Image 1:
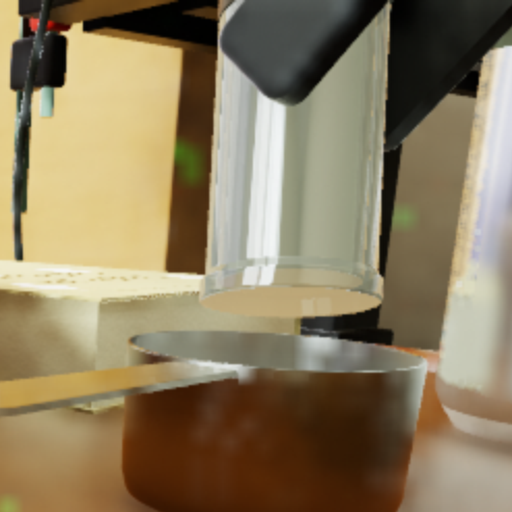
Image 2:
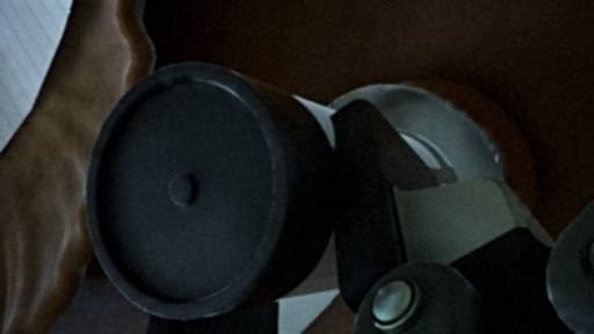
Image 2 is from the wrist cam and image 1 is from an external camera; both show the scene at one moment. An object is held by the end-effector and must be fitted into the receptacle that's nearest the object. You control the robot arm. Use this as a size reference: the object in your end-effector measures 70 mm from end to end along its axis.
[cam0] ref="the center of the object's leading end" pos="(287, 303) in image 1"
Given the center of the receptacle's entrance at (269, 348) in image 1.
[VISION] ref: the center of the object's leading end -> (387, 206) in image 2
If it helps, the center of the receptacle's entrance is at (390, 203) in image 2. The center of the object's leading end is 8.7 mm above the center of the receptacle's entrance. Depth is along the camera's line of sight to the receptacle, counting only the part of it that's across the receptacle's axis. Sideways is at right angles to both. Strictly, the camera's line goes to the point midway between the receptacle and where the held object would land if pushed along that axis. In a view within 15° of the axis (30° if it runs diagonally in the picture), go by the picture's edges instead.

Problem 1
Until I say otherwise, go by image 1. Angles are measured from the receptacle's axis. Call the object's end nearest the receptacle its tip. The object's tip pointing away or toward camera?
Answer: toward

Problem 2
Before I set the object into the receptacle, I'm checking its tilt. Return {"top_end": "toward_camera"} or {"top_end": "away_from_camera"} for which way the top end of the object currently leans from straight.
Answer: {"top_end": "away_from_camera"}

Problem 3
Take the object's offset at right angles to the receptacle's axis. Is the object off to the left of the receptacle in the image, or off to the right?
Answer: It's off to the right.

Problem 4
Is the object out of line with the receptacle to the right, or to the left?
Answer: right

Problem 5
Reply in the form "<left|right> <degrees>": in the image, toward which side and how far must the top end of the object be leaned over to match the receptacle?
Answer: right 3.1

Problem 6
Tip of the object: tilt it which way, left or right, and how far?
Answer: 3.1° to the left

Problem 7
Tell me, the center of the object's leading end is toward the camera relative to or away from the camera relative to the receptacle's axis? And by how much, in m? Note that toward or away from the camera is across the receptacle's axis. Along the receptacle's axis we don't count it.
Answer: away, 0.003 m

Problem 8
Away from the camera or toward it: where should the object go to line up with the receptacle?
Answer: Toward it

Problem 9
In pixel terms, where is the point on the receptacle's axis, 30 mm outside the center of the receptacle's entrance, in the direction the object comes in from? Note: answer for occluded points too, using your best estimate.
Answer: (286, 189)

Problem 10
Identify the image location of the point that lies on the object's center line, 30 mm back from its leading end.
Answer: (295, 151)

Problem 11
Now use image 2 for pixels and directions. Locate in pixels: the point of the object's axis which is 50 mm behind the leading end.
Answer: (263, 196)

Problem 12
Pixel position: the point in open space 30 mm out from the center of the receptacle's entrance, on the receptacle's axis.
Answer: (325, 238)

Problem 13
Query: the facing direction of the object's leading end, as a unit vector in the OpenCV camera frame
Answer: [0.49, 0.08, 0.87]

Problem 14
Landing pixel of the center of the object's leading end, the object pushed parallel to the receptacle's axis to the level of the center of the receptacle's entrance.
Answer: (403, 197)

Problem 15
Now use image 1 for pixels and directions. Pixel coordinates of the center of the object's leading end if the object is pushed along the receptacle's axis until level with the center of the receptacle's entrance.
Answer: (282, 347)

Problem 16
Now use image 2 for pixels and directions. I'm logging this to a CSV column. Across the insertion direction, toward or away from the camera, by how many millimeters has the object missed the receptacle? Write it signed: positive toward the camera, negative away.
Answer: 4

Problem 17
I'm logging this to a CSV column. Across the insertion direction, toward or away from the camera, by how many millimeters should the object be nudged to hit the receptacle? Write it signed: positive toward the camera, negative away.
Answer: -4
